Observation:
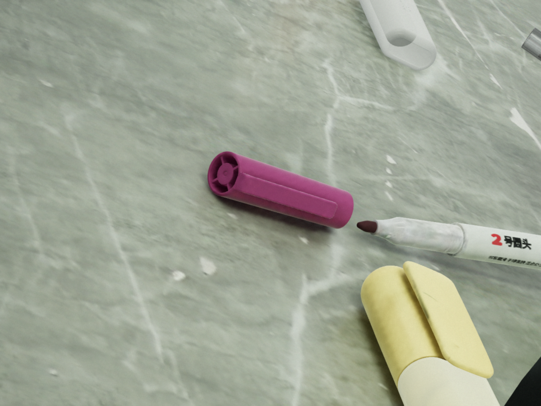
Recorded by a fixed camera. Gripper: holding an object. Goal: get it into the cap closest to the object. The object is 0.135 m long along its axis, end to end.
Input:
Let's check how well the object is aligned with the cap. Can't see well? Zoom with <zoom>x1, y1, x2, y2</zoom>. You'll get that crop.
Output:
<zoom>280, 160, 430, 310</zoom>
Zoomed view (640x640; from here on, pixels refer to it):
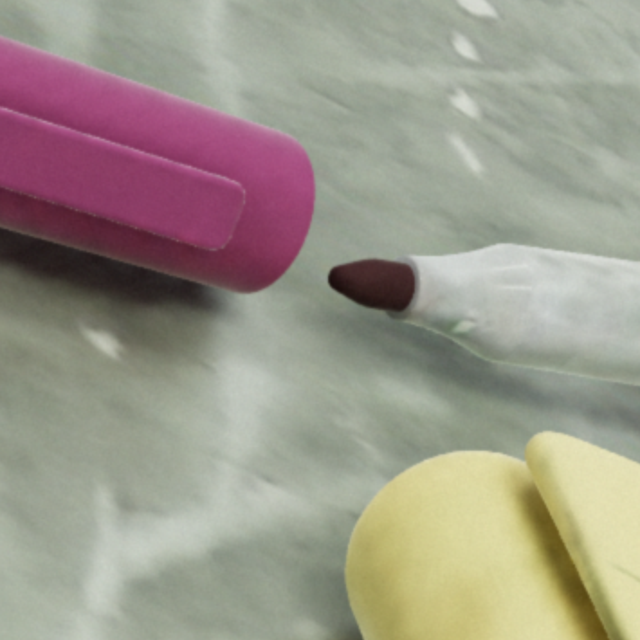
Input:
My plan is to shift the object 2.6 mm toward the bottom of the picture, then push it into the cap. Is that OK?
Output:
No. That move goes the wrong way. Swing the object's back end 7° toward the bottom of the picture and 2° to the far side, pivoting on its leading end. Shift the object 2.6 mm toward the top of the picture. Then guide it straight in.
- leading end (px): (331, 276)
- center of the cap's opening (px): (260, 213)
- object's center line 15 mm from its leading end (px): (511, 304)
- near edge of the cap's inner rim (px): (304, 226)
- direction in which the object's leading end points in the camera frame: [-0.83, -0.13, -0.55]
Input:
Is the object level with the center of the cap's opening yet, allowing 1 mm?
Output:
no
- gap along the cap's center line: 6.3 mm
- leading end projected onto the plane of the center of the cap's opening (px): (258, 254)
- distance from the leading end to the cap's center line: 2.8 mm
